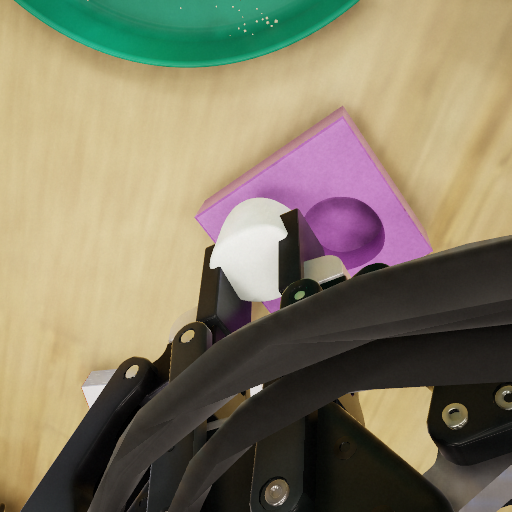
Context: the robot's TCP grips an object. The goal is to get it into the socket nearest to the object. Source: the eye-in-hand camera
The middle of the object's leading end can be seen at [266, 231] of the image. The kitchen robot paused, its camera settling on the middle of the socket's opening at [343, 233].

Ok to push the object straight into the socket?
No. Shift the object 28 mm right and 3 mm farther from the camera. Then guide it straight in.
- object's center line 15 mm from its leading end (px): [261, 248]
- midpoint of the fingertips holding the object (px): [265, 249]
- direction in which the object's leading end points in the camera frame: [0.14, -0.43, 0.89]
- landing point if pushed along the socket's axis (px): [270, 216]
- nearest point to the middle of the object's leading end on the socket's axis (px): [343, 249]
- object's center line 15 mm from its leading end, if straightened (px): [261, 247]
